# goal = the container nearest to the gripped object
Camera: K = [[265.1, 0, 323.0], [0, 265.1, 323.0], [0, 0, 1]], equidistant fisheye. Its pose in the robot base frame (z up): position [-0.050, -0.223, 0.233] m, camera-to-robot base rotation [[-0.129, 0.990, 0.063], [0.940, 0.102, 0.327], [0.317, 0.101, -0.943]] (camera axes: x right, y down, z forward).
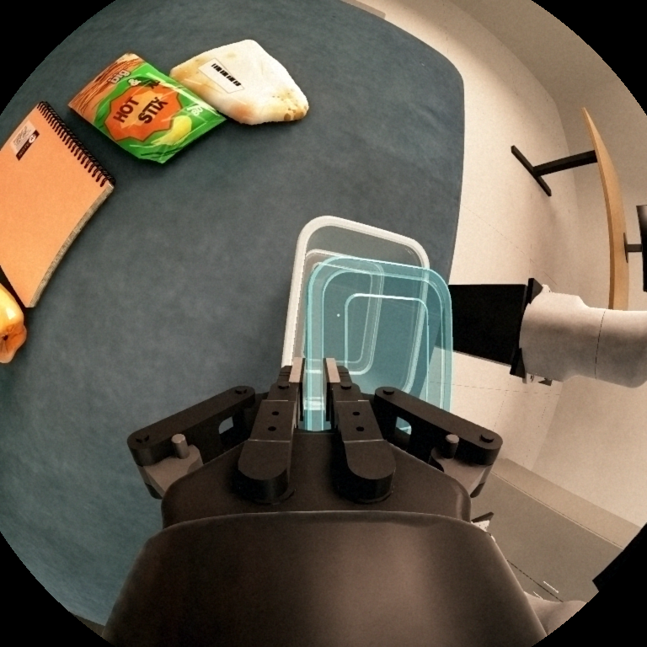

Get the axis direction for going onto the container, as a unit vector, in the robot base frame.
[0.00, 0.00, -1.00]

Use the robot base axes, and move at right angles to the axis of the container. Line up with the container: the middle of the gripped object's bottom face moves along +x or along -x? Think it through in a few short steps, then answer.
Move toward the bottom of the picture ≈ -26.6 mm, along [0.98, -0.20, 0.00]
Move to the far side ≈ -17.0 mm, along [0.20, 0.98, 0.00]
x: -26.6 × 0.98 + -17.0 × 0.2 = -29.5 mm
Final answer: -x

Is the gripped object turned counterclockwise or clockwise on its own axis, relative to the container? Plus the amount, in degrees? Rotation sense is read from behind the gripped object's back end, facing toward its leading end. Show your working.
Across its leading end, its midline runs from x=382, y=459 to x=384, y=264
Matched to the container, that would run from x=375, y=460 to x=390, y=265
So it's rolled about 4° counterclockwise
Final answer: Counterclockwise, 4°

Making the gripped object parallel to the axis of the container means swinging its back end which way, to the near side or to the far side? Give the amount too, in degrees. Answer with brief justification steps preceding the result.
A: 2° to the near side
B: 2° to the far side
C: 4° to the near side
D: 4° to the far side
Leading end at x=386, y=364
10 mm back along its center line: x=393, y=366
If it were straight, that would be at x=393, y=368
The difference has a component of 0.8 px to the near side
At about 1.16 px/mm, that's 0.8 / 1.16 = 0.7 mm
Its back end leans asin(0.7 / 10) = 4° that way, so its leading end points to the far side
Final answer: D

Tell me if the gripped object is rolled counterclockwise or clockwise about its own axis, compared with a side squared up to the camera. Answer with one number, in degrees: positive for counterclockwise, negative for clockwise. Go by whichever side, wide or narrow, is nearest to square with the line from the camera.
9

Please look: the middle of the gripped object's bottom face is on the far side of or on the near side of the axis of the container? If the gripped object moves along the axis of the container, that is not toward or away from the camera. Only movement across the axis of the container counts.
Far side

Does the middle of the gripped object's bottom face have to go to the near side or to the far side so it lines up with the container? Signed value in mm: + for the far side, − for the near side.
-17.0

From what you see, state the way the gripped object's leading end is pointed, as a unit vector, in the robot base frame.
[0.17, 0.04, -0.99]
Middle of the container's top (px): x=365, y=319
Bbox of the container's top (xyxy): [281, 216, 430, 410]
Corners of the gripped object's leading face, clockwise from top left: x=305, y=255, x=442, y=273, x=440, y=444, x=305, y=472
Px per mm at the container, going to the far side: 1.2
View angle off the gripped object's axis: 31°
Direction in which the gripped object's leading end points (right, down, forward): [-0.30, 0.07, 0.95]
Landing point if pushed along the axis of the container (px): x=372, y=358
